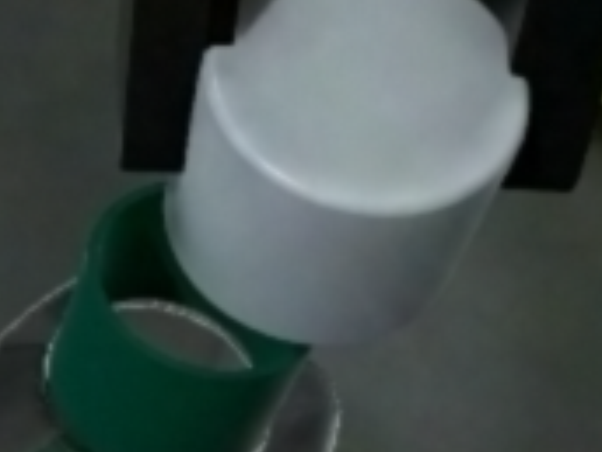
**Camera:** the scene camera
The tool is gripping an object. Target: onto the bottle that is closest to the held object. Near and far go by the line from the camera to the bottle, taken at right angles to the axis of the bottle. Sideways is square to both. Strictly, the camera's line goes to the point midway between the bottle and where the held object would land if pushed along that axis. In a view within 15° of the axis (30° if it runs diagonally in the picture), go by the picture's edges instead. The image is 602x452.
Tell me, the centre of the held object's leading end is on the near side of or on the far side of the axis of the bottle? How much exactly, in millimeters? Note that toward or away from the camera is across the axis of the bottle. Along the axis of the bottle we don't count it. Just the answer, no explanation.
far side, 4.3 mm
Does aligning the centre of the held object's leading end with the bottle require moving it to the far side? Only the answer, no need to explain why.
no
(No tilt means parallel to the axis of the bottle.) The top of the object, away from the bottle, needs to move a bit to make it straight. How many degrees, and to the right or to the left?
3.2° to the right
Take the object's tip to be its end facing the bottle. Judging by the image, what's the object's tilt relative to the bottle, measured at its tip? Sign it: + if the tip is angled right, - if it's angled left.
3.2°
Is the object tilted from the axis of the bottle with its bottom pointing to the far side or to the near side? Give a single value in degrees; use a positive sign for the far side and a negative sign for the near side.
7.2
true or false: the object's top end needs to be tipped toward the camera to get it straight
false
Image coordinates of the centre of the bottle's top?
[208, 276]
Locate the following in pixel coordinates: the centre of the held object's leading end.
[310, 218]
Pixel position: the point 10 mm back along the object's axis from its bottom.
[341, 142]
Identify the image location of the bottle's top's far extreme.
[249, 192]
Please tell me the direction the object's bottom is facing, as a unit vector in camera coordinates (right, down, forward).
[-0.03, 0.45, 0.89]
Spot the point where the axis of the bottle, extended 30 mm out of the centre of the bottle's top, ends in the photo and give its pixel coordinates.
[329, 5]
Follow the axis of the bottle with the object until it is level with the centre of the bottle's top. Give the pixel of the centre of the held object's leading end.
[286, 267]
